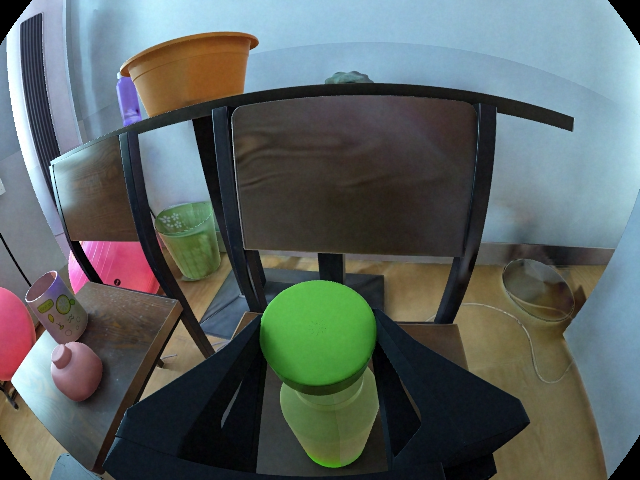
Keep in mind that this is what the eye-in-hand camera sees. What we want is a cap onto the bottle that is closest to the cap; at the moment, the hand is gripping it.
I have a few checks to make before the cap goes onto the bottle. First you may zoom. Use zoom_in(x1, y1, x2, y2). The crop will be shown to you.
zoom_in(190, 250, 400, 460)
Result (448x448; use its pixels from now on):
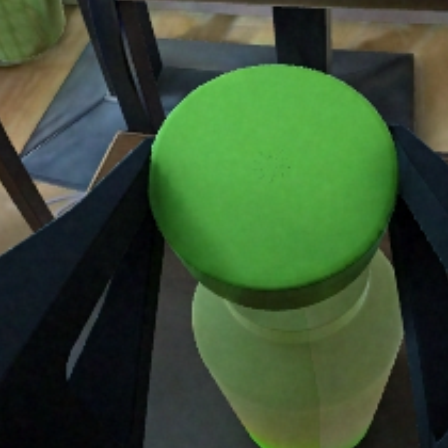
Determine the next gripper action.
Swing the cap's top 12° away from the camera, pivoting on its lower end. Move the cap 2.5 mm right and 2.0 mm away from the camera. Then push it straight on.
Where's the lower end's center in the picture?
(276, 206)
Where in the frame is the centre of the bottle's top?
(293, 261)
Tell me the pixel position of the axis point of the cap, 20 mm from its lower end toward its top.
(272, 169)
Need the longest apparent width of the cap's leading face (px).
217 px
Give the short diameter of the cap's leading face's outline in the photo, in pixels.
196 px
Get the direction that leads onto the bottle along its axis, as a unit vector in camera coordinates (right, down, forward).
[0.07, 0.83, 0.55]
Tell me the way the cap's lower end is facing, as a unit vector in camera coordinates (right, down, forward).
[0.04, 0.70, 0.71]
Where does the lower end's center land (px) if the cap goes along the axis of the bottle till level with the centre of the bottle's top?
(284, 268)
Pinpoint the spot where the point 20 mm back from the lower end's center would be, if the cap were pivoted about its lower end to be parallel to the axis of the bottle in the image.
(269, 151)
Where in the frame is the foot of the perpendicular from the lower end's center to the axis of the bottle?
(286, 197)
